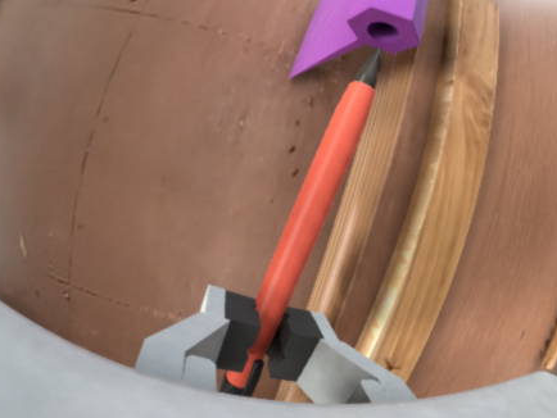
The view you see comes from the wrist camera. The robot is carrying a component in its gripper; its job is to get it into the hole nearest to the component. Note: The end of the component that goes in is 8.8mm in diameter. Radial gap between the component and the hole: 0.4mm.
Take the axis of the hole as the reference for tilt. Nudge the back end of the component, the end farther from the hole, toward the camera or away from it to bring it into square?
Toward the camera

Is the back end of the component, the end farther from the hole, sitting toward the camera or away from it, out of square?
Away from it

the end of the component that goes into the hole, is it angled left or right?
right

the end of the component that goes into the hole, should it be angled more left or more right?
left

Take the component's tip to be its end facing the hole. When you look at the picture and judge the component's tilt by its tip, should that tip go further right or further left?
The tip should go further left.
